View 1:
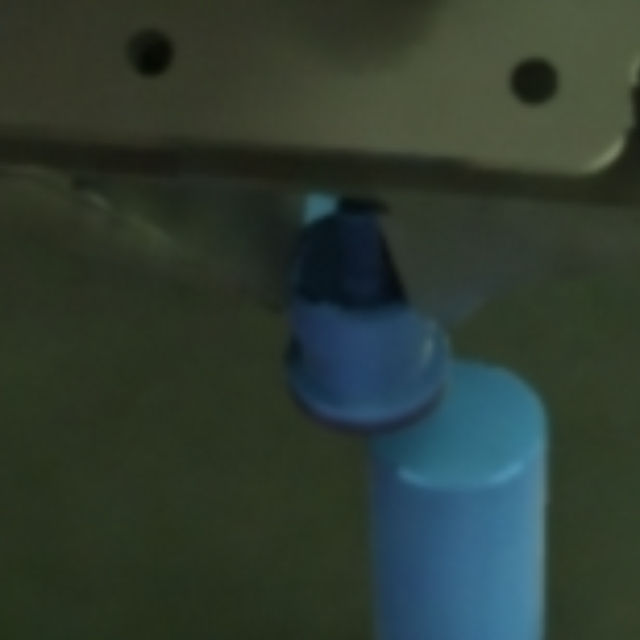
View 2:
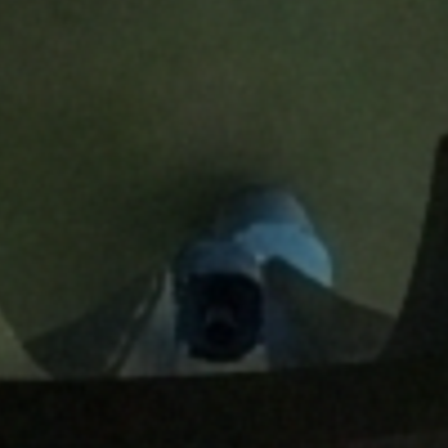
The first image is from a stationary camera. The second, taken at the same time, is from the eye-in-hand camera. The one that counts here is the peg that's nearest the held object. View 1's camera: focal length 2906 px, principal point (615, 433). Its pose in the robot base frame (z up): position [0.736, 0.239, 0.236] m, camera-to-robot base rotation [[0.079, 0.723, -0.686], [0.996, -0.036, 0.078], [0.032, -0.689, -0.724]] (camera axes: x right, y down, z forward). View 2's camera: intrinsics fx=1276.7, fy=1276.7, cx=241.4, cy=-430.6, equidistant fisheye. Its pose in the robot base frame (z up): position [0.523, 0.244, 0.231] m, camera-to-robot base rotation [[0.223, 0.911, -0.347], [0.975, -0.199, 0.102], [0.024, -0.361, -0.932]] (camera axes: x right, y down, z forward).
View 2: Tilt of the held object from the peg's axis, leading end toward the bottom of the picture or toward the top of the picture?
Up
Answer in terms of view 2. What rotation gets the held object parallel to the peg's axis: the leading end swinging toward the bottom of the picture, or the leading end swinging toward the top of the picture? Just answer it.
Down
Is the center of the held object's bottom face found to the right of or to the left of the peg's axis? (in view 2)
Left
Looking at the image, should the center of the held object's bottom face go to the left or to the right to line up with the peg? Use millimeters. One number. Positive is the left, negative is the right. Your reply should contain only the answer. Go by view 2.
-7.7
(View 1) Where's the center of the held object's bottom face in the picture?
(368, 376)
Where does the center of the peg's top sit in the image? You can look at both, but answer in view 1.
(456, 420)
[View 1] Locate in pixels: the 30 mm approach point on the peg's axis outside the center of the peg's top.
(453, 165)
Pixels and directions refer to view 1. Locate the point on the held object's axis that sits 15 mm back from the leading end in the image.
(361, 261)
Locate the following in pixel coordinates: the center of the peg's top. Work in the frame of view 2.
(273, 276)
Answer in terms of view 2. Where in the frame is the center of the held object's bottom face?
(217, 286)
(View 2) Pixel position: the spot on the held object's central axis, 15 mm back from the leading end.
(219, 317)
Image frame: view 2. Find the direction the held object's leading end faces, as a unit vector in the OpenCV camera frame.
[-0.03, 0.28, 0.96]
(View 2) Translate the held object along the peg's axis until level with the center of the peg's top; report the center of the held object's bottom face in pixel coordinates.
(217, 279)
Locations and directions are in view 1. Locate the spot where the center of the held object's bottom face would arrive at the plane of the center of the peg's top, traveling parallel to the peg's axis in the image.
(370, 413)
